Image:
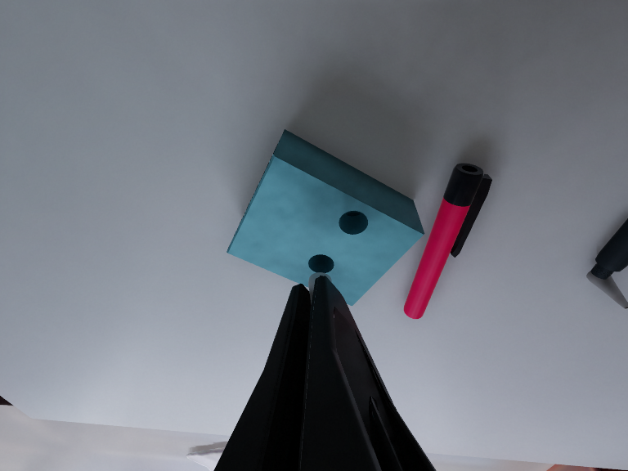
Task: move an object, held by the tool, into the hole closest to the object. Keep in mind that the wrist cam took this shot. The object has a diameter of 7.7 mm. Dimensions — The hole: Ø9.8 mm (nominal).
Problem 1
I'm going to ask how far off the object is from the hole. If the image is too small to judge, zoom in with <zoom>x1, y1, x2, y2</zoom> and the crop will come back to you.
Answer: <zoom>260, 210, 360, 310</zoom>
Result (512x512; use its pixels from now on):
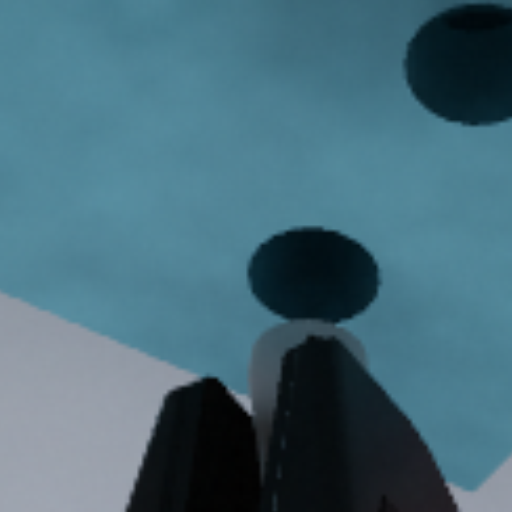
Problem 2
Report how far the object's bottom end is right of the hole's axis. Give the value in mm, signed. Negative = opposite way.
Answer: +0.2
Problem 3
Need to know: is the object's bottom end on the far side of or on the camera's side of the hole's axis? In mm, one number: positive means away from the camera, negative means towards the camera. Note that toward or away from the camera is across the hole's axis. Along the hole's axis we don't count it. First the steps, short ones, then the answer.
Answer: Leading end at (309, 360), hole at (313, 277)
Gap along the axis ≈ 13.1 mm
Pushed straight in, it lands at (320, 228)
Its miss has a component of 49.4 px towards the camera
Scale that way ≈ 10.11 px/mm
Offset = 49.4 / 10.11 = 4.9 mm
So: -4.9
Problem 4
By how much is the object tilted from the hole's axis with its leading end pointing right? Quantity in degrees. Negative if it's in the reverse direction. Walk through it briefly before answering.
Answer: Leading end at (309, 360)
10 mm back along its center line: (300, 482)
If it were straight, that would be at (298, 479)
The difference has a component of 2.1 px right
At about 16.43 px/mm, that's 2.1 / 16.43 = 0.1 mm
Its rear end leans asin(0.1 / 10) = 1° that way, so its leading end points left
So: -1
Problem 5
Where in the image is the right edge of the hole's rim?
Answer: (380, 283)
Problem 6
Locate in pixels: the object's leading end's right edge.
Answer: (368, 365)
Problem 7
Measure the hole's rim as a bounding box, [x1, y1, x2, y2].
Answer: [247, 228, 379, 324]
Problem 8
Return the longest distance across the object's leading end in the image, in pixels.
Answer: 118 px
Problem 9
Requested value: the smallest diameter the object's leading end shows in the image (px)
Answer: 80 px
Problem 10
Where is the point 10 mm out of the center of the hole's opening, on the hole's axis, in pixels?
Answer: (305, 376)
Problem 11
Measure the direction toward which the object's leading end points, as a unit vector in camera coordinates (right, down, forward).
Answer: [0.07, -0.63, 0.77]
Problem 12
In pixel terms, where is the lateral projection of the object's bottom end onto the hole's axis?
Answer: (302, 410)
